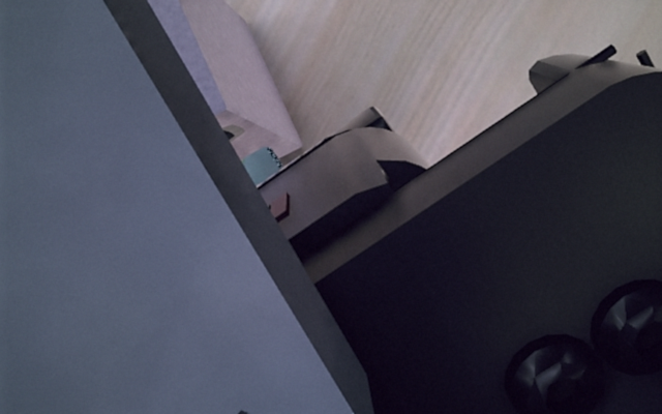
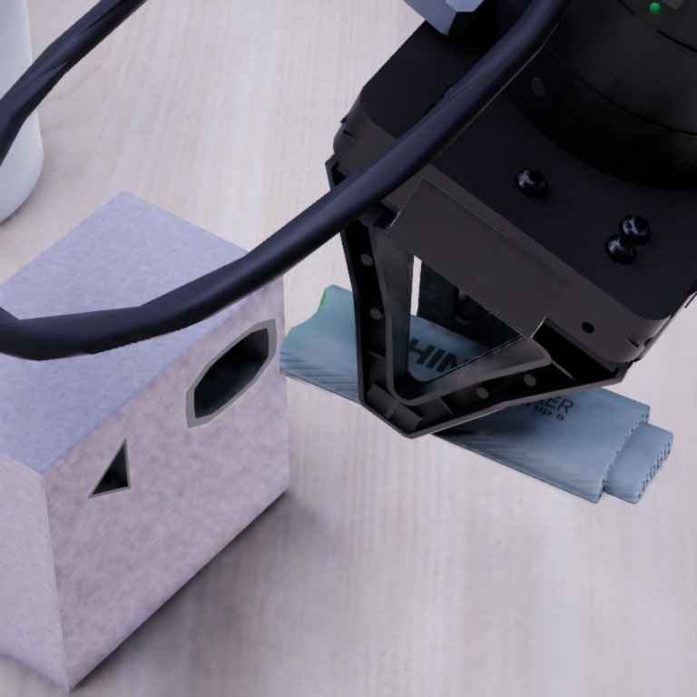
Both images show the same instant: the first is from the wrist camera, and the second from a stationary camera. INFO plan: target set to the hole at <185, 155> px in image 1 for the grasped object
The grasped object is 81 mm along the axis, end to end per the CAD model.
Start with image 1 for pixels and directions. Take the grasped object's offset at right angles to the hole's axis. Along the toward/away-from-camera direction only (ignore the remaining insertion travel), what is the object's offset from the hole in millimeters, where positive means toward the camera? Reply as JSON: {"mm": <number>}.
{"mm": 14}

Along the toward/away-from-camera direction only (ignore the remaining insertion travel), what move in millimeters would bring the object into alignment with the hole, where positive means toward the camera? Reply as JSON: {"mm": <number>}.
{"mm": -14}

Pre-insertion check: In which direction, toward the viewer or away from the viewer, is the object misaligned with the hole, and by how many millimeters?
Toward the viewer, 14 mm

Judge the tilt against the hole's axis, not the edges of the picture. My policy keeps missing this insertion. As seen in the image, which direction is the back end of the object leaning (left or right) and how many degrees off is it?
Right, 8.6 degrees

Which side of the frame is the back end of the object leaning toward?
Right

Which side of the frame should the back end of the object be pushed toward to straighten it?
Left

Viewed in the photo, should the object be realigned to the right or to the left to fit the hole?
Left
